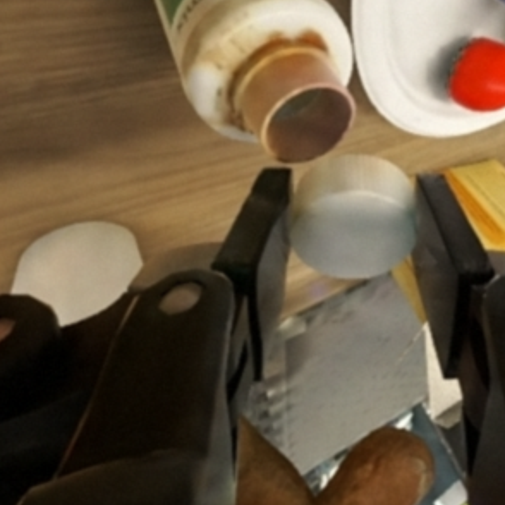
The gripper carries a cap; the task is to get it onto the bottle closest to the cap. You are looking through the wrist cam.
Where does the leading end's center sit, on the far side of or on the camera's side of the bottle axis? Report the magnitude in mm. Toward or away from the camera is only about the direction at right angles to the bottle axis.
15.9 mm to the far side
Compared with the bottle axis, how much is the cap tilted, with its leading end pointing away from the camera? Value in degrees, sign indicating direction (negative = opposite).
18
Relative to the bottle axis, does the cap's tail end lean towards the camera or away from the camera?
Towards
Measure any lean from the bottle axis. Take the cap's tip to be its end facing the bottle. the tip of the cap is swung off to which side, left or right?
right
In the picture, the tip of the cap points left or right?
right
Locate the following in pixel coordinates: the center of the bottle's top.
(310, 126)
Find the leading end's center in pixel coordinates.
(354, 199)
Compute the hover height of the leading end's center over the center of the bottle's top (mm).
11.5
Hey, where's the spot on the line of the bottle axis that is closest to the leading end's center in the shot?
(333, 161)
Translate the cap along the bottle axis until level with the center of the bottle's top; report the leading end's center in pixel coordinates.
(332, 165)
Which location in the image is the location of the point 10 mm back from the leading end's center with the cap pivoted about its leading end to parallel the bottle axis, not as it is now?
(376, 233)
